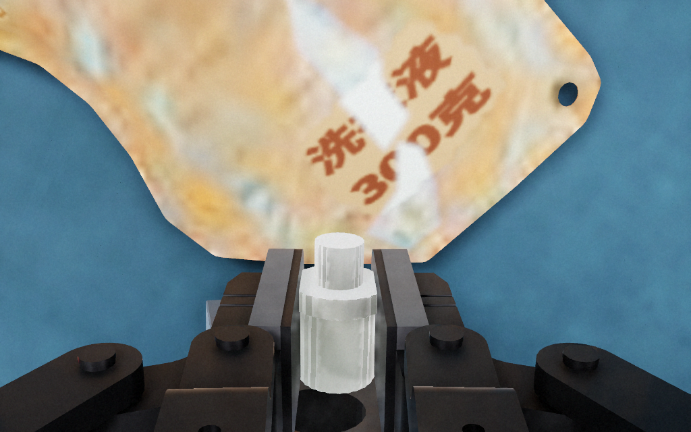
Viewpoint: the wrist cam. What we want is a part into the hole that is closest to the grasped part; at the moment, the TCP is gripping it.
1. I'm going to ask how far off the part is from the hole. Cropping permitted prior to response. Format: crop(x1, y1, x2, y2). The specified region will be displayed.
crop(200, 172, 460, 432)
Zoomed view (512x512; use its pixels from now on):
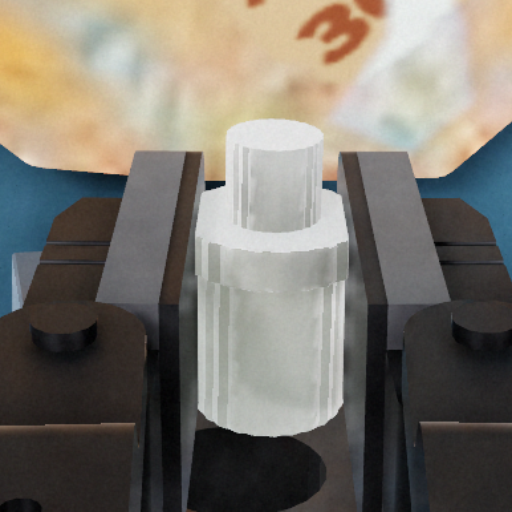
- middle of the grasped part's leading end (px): (268, 402)
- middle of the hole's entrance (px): (235, 468)
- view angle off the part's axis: 61°
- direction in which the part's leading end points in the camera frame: [-0.03, 0.95, 0.30]
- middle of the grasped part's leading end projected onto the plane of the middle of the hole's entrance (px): (265, 494)
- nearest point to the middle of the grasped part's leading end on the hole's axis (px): (238, 379)
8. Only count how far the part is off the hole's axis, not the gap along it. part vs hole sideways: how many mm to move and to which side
3.1 mm, left
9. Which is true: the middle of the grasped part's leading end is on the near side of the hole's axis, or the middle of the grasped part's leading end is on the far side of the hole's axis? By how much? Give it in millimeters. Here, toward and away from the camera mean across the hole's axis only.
5.1 mm to the near side
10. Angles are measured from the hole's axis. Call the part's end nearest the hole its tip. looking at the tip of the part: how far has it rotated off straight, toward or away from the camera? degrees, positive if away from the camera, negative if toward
+2°
